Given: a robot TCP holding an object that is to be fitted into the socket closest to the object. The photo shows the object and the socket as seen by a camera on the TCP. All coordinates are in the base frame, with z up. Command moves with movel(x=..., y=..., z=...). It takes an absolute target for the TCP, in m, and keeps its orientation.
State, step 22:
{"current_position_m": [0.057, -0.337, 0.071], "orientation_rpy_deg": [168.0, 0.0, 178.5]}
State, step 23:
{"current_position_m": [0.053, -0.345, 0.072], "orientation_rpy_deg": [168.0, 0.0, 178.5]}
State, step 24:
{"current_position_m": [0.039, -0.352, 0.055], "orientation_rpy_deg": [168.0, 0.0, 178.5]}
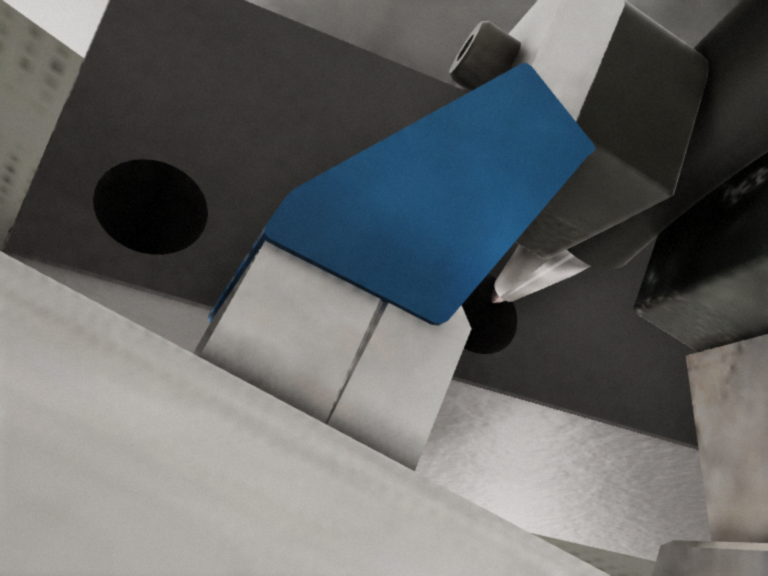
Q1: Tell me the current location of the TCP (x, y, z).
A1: [0.039, -0.352, 0.055]

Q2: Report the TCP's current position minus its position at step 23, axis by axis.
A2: [-0.014, -0.007, -0.017]
